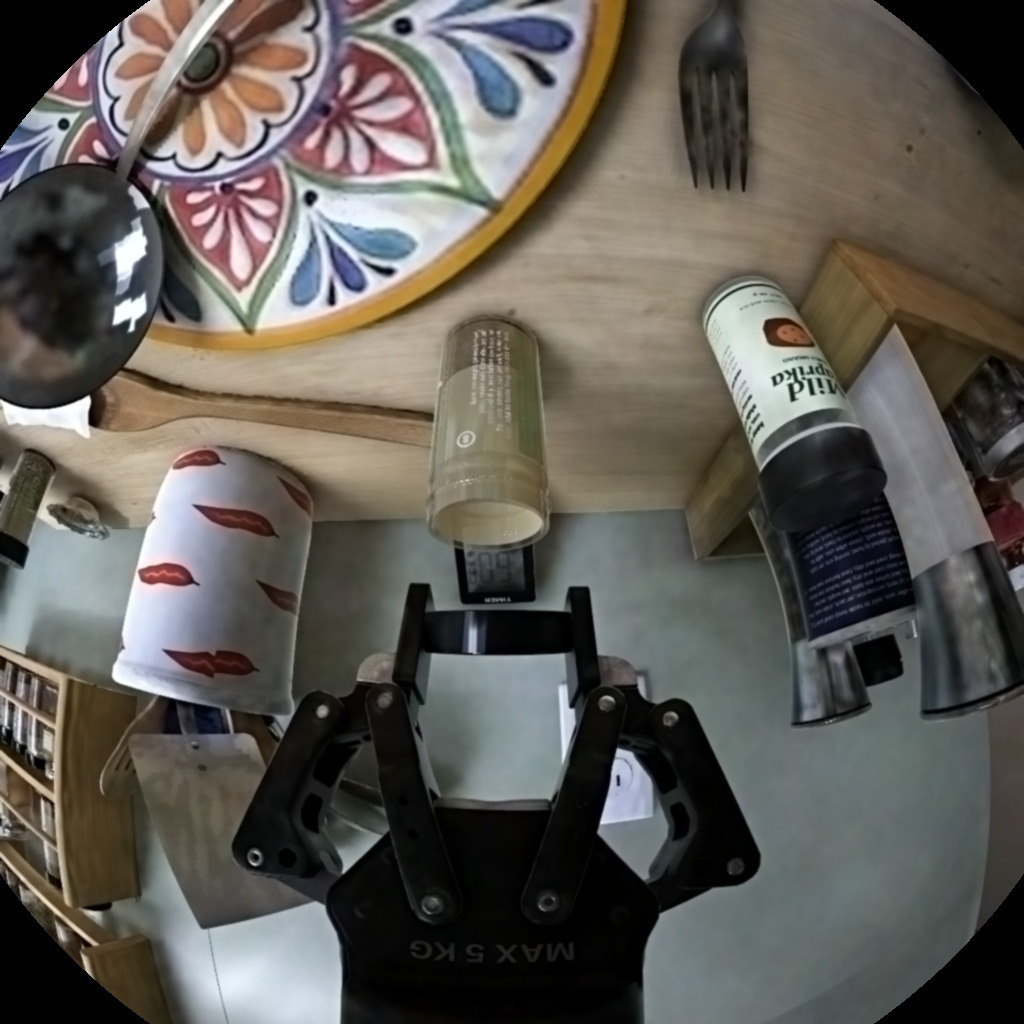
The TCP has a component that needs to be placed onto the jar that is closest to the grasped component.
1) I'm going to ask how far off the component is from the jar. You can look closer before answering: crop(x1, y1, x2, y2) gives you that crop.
crop(360, 470, 610, 720)
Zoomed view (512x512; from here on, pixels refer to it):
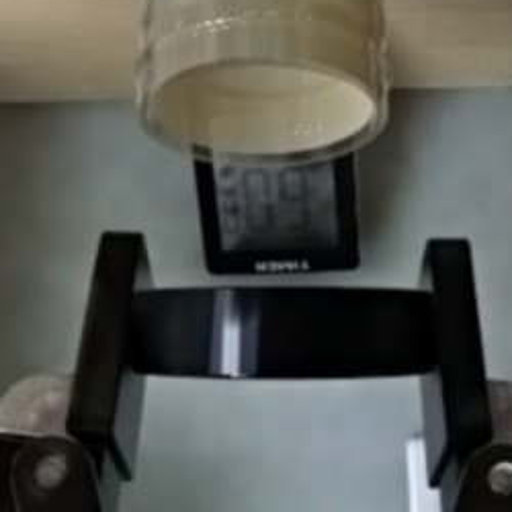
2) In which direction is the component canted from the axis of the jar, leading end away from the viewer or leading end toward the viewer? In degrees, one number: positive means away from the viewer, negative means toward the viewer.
-10
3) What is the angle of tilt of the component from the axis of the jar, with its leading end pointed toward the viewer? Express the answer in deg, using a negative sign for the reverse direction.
10
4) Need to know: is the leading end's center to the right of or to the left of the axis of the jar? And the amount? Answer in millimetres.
right, 3.4 mm
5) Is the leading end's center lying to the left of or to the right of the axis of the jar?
right
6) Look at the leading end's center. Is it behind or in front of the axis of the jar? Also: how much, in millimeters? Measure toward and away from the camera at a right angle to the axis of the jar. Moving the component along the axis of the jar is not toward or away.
in front, 1.4 mm
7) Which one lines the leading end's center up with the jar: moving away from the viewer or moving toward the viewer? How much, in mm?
away, 1.4 mm
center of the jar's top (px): [262, 120]
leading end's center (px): [282, 296]
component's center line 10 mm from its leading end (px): [282, 356]
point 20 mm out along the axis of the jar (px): [262, 226]
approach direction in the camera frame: [-0.02, -0.89, 0.46]
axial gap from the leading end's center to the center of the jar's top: 32.9 mm
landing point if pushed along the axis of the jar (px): [281, 117]
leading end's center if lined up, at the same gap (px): [262, 298]
